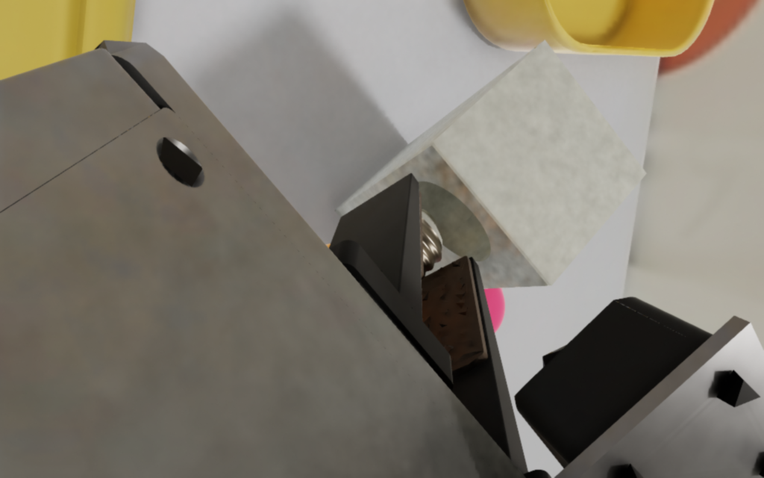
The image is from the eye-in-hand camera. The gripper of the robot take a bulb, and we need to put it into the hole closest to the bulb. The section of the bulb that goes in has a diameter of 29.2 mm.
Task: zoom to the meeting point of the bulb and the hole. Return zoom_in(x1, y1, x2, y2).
zoom_in(340, 110, 510, 280)
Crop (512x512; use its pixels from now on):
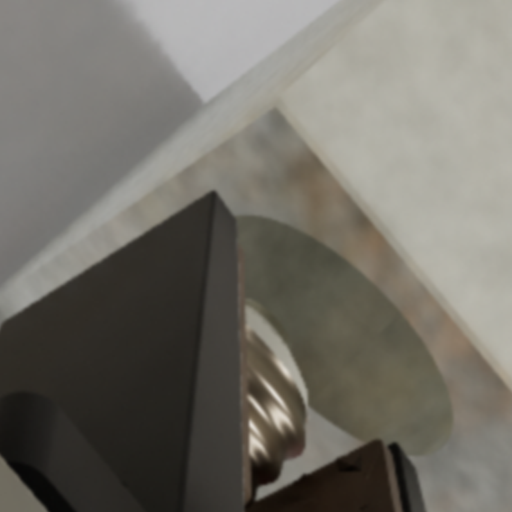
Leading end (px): [270, 319]
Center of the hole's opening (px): [325, 339]
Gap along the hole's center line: 3.1 mm
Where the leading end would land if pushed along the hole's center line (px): [288, 301]

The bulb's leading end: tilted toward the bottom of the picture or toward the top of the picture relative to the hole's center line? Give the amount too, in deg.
0°

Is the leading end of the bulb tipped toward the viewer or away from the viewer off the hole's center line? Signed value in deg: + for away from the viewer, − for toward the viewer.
-5

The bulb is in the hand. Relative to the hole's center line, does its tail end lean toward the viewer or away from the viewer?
Away
